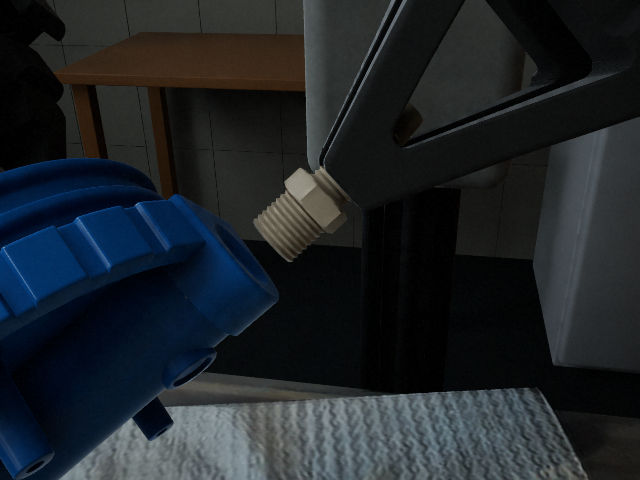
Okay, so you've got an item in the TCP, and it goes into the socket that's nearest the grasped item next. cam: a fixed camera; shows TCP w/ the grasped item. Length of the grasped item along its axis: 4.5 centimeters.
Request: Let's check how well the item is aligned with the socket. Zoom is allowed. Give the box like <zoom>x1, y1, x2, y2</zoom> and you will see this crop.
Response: <zoom>180, 50, 480, 350</zoom>
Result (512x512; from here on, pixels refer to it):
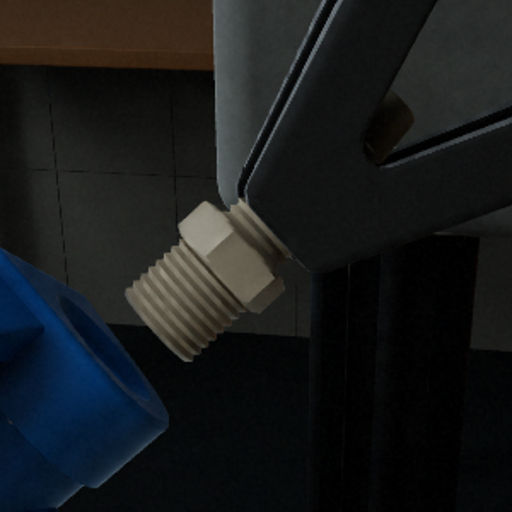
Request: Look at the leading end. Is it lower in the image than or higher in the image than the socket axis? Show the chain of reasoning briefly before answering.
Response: Leading end at [155, 327], socket at [104, 347]
Gap along the axis ≈ 7.3 mm
Pushed straight in, it lands at [115, 362]
Its miss has a component of 18.5 px toward the bottom of the picture
Scale that way ≈ 7.35 px/mm
Offset = 18.5 / 7.35 = 2.5 mm
Final answer: Lower
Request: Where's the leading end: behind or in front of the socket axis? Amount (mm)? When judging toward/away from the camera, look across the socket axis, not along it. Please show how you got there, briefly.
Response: Leading end at [155, 327], socket at [104, 347]
Gap along the axis ≈ 7.3 mm
Pushed straight in, it lands at [115, 362]
Its miss has a component of 1.8 px toward the viewer
Scale that way ≈ 1.11 px/mm
Offset = 1.8 / 1.11 = 1.6 mm
Final answer: 1.6 mm in front
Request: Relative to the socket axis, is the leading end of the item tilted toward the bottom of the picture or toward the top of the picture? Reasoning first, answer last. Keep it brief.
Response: Leading end at [155, 327]
30 mm back along its center line: [320, 177]
If it were straight, that would be at [325, 183]
The difference has a component of 7.2 px toward the top of the picture
At about 7.46 px/mm, that's 7.2 / 7.46 = 1.0 mm
Its back end leans asin(1.0 / 30) = 2° that way, so its leading end points toward the bottom of the picture
Final answer: Down
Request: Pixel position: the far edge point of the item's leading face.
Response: [158, 324]
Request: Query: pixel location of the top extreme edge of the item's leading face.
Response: [122, 291]
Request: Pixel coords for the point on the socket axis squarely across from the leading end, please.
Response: [144, 313]
